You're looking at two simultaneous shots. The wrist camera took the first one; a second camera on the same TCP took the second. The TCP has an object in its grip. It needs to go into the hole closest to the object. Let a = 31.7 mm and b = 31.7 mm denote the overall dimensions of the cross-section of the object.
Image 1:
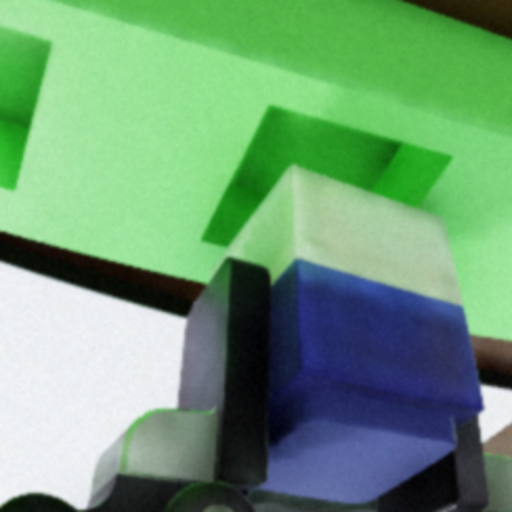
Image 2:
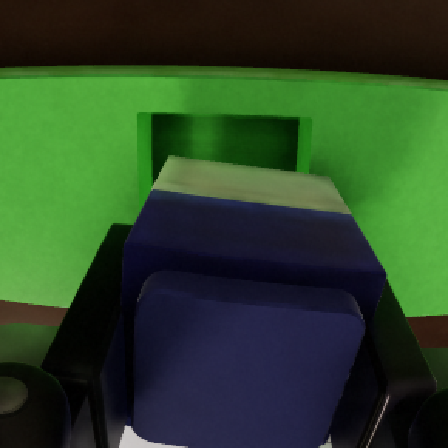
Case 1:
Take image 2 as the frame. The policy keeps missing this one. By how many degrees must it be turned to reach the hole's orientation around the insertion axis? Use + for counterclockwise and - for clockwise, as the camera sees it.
6°

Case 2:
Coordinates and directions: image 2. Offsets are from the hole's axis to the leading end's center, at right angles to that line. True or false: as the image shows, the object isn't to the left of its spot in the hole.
True

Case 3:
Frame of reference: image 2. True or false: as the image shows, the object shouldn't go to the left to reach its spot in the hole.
False

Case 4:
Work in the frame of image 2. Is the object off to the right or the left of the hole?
It's off to the right.

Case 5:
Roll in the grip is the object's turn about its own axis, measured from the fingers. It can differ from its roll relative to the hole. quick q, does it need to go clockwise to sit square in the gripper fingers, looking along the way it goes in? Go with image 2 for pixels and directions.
no

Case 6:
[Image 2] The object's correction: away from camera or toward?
Toward the camera.
